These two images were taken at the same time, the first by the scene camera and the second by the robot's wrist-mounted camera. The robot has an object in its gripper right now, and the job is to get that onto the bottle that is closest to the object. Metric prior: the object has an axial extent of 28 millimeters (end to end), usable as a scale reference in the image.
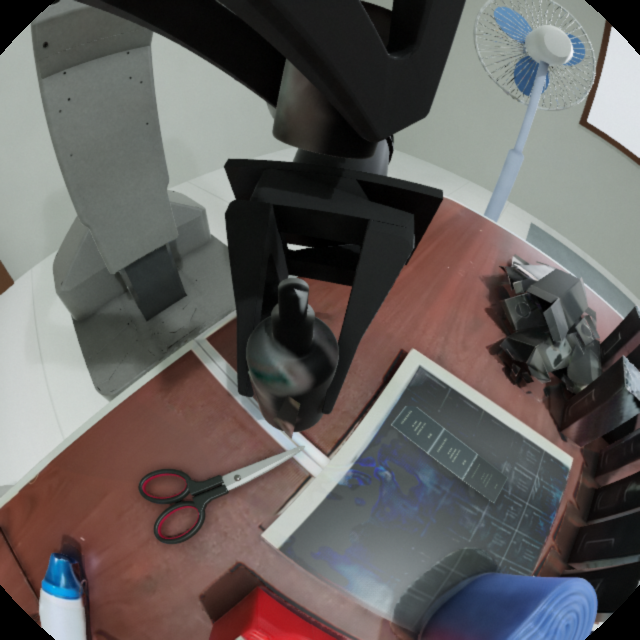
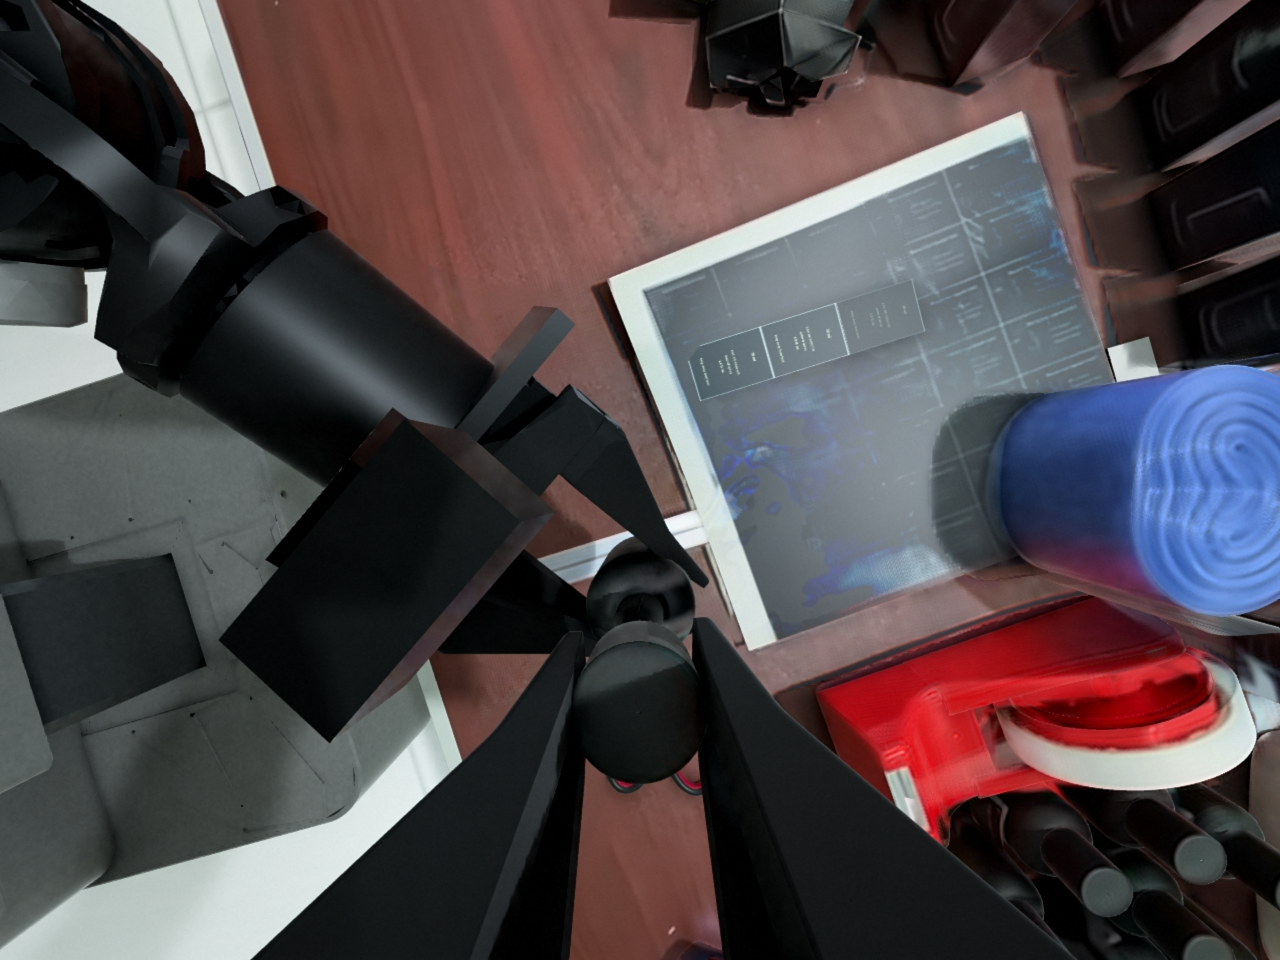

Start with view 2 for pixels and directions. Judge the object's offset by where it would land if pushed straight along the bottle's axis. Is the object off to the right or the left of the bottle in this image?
The right
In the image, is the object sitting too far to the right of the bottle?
Yes
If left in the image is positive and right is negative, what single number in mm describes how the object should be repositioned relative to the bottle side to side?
+2.3 mm
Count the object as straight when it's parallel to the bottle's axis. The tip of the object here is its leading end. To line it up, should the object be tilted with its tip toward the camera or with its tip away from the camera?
Tilt it 9° with its tip toward the camera.
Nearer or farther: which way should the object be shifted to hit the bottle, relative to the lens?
Farther
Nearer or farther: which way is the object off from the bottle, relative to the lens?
Nearer
